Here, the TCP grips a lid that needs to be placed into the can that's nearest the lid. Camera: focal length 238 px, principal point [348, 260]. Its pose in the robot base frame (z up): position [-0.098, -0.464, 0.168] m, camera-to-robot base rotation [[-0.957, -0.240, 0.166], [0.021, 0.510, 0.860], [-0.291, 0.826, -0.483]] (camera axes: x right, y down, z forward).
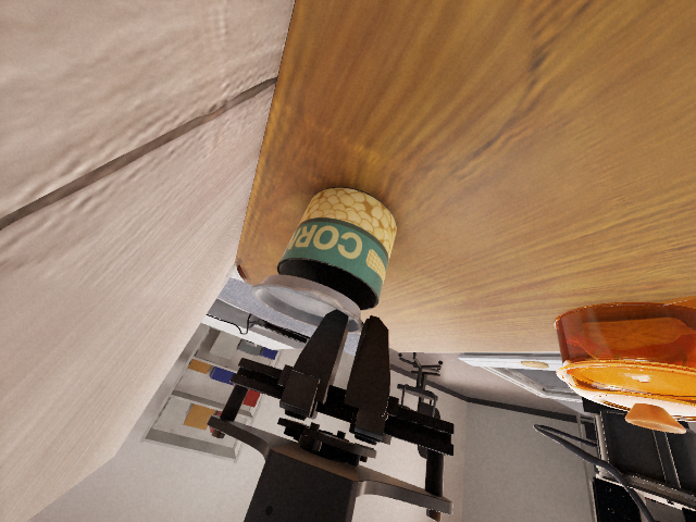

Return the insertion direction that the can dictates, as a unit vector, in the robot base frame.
[0.00, 0.00, -1.00]

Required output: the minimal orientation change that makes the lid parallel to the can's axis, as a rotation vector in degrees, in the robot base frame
[2, 1, 0]

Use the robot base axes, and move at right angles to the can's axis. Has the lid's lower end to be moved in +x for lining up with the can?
no

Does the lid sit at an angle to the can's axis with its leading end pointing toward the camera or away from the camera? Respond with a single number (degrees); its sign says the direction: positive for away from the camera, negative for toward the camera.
-1.4

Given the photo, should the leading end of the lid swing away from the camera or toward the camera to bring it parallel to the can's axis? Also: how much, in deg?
away, 1.4°

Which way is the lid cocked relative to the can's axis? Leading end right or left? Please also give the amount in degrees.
left, 1.0°
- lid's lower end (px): [312, 299]
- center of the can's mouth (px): [327, 288]
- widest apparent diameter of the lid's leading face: 103 px
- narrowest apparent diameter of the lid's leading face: 29 px
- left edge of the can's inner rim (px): [278, 269]
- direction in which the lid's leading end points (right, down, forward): [0.28, -0.84, 0.46]
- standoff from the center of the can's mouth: 1.00 cm
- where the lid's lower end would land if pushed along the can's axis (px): [318, 284]
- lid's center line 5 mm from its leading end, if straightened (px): [309, 307]
